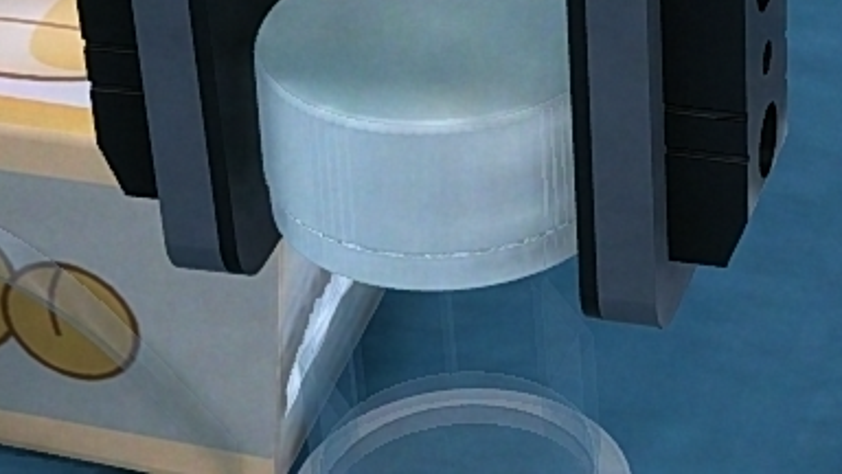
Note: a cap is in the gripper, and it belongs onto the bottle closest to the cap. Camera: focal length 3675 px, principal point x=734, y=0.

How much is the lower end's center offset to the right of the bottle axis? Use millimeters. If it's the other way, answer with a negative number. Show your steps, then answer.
Lower end at x=448, y=193, bottle at x=446, y=346
Gap along the axis ≈ 13.9 mm
Pushed straight on, it lands at x=460, y=321
Its miss has a component of 16.3 px to the right
Scale that way ≈ 11.36 px/mm
Offset = 16.3 / 11.36 = 1.4 mm
Answer: 1.4
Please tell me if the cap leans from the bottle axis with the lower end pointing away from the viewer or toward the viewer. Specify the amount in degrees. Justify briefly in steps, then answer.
Lower end at x=448, y=193
10 mm back along its center line: x=442, y=94
If it were straight, that would be at x=440, y=97
The difference has a component of 3.1 px away from the viewer
At about 6.52 px/mm, that's 3.1 / 6.52 = 0.5 mm
Its tail end leans asin(0.5 / 10) = 3° that way, so its lower end points toward the viewer
Answer: 3 degrees toward
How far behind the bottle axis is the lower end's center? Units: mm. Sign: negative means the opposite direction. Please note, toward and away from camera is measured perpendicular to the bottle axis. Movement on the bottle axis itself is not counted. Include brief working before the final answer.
Lower end at x=448, y=193, bottle at x=446, y=346
Gap along the axis ≈ 13.9 mm
Pushed straight on, it lands at x=460, y=321
Its miss has a component of 23.7 px away from the viewer
Scale that way ≈ 6.91 px/mm
Offset = 23.7 / 6.91 = 3.4 mm
Answer: 3.4
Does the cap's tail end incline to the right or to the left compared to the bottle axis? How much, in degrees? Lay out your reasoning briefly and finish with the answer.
Lower end at x=448, y=193
10 mm back along its center line: x=442, y=94
If it were straight, that would be at x=440, y=97
The difference has a component of 2.2 px to the right
At about 11.77 px/mm, that's 2.2 / 11.77 = 0.2 mm
Its tail end leans asin(0.2 / 10) = 1° that way, so its lower end points to the left
Answer: 1 degree right
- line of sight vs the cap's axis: 58 degrees
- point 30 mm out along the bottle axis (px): x=420, y=61
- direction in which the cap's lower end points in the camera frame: [0.02, 0.87, 0.50]
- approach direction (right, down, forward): [0.03, 0.84, 0.54]
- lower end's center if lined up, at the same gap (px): x=434, y=217
